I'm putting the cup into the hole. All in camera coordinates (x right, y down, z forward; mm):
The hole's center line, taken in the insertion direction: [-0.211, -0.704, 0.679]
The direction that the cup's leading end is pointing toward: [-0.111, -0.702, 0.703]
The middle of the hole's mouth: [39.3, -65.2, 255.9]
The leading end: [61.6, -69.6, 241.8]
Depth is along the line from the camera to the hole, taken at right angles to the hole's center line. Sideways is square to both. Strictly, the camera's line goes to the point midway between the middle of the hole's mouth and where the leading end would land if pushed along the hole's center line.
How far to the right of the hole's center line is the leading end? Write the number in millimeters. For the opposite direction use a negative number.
24

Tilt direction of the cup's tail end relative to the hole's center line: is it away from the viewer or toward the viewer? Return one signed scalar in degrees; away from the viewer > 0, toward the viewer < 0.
-4

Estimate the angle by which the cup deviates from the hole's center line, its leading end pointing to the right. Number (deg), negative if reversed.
4
